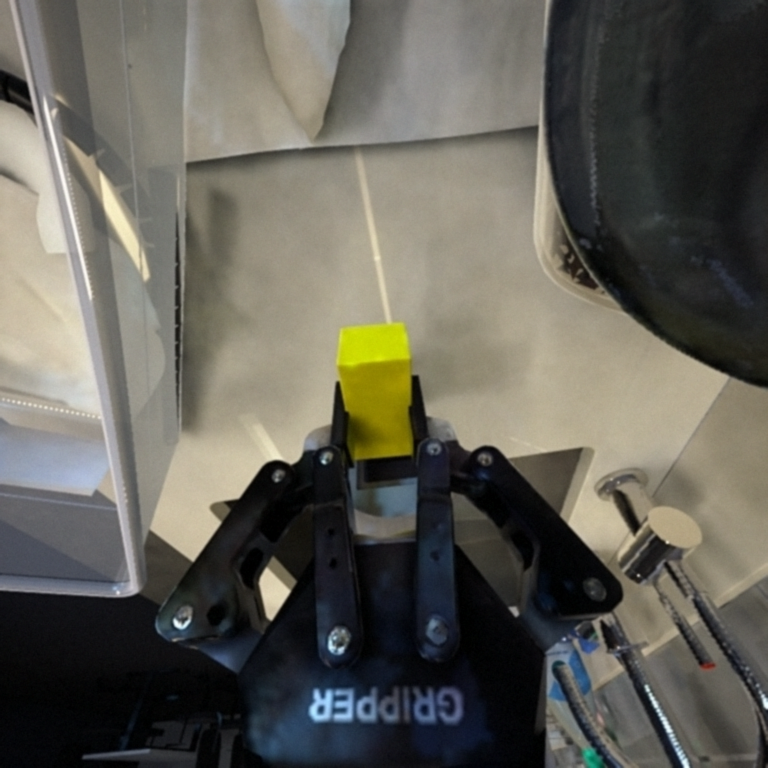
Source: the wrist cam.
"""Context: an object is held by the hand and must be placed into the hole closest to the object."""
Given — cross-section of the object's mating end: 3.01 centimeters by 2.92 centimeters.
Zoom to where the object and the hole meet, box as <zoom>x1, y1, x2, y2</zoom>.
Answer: <zoom>240, 290, 480, 530</zoom>
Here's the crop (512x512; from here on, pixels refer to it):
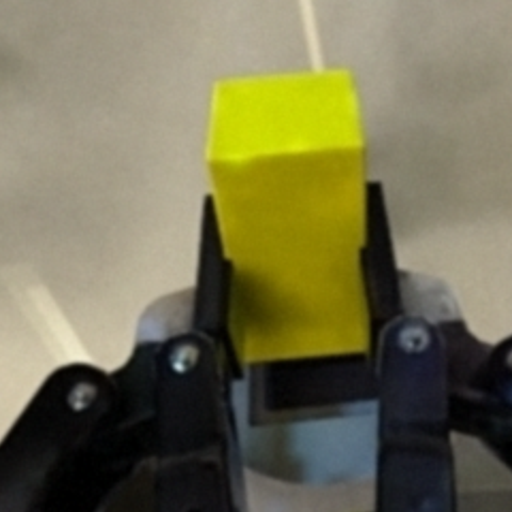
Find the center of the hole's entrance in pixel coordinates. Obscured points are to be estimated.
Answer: (322, 355)
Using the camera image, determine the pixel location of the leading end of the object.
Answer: (303, 312)
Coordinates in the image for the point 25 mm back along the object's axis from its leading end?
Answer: (295, 240)
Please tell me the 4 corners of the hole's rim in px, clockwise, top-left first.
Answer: (261, 316), (373, 305), (392, 398), (264, 412)
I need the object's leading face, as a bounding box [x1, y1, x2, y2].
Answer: [244, 267, 368, 364]
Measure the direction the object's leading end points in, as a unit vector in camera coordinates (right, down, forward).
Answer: [0.07, 0.77, 0.64]
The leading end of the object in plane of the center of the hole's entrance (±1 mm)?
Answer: No
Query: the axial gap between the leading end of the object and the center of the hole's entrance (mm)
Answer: 10.3
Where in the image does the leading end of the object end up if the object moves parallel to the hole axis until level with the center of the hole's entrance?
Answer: (306, 338)
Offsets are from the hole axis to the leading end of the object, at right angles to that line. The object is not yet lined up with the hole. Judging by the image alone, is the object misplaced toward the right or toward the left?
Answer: Toward the left
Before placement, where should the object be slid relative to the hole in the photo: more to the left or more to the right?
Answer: It should be slid more to the right.
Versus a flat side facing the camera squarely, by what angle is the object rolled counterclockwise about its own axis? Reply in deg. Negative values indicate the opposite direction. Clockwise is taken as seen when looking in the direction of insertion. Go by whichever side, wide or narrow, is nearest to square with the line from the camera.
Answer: -1
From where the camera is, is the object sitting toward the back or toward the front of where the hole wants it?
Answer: back
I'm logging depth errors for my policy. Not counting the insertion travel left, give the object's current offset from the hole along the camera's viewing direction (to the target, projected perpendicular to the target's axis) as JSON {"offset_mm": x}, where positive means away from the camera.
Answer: {"offset_mm": 5.9}
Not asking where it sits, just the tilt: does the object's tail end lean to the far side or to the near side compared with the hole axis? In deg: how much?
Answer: 0°
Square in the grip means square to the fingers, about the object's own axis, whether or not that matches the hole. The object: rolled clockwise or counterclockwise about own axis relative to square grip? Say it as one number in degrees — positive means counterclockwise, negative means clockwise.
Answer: 1
